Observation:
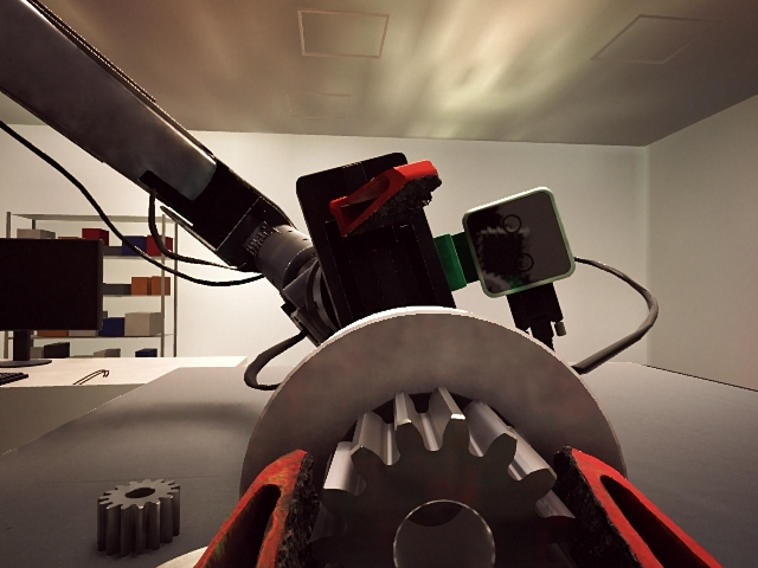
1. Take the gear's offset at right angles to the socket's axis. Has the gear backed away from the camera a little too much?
No
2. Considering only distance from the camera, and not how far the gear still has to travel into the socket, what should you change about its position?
Move it farther from the camera
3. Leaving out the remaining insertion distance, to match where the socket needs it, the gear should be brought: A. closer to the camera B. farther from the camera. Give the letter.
B
